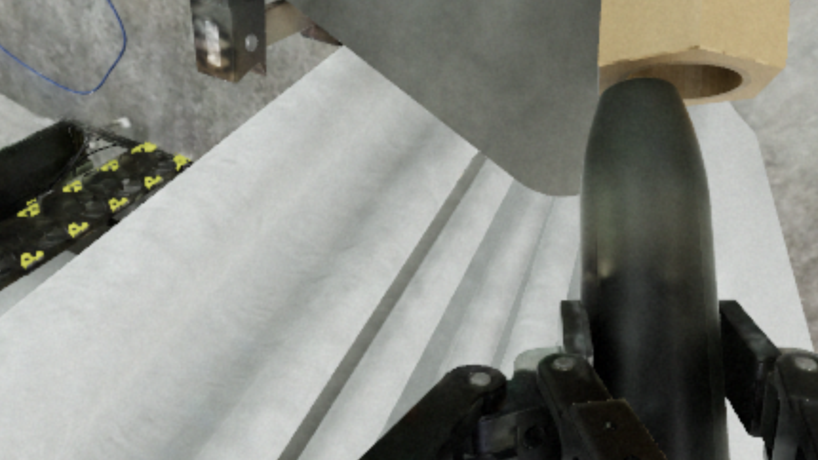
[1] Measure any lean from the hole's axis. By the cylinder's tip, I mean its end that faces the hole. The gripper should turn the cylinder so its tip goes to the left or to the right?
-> So the tip goes to the right.

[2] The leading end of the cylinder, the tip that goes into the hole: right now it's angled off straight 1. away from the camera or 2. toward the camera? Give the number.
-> 1

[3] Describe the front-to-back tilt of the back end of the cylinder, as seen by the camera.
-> Leaning toward the camera

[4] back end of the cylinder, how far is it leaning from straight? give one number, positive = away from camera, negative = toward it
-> -12°

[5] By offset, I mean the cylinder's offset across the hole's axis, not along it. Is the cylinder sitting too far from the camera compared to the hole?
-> No

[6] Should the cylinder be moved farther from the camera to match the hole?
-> Yes

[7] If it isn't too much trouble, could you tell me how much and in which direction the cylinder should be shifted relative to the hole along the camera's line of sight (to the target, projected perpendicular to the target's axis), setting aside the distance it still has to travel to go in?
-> 5.7 mm away from the camera

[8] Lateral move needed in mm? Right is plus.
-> 13.4 mm

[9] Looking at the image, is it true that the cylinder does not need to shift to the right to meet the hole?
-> No

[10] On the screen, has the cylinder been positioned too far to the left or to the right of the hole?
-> It has been positioned too far to the left.
